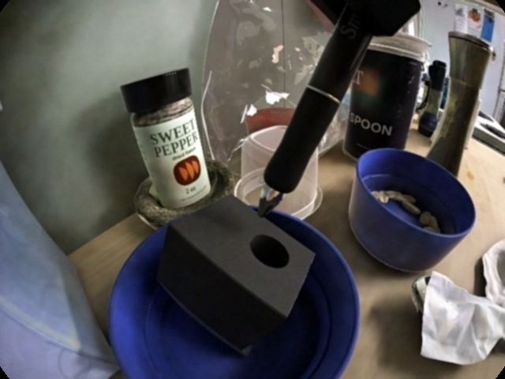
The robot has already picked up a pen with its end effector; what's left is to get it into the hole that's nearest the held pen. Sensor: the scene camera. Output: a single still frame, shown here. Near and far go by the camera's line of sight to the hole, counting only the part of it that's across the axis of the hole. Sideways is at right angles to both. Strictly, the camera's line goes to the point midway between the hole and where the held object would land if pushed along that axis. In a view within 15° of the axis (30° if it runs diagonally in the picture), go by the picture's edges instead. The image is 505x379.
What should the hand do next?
Shift the pen 10.2 mm to the right. Then slide it straight in.
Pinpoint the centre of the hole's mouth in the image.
(270, 250)
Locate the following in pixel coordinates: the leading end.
(260, 215)
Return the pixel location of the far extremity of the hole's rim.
(276, 239)
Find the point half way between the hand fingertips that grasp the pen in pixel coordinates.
(382, 24)
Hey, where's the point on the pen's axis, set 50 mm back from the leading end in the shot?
(328, 84)
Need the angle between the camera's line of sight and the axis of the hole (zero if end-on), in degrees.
52°
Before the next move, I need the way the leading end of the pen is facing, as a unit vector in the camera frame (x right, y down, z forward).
[-0.38, 0.80, 0.46]
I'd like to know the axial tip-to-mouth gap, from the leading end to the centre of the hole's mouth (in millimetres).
10.5 mm
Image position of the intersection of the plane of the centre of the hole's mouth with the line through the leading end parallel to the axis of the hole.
(249, 235)
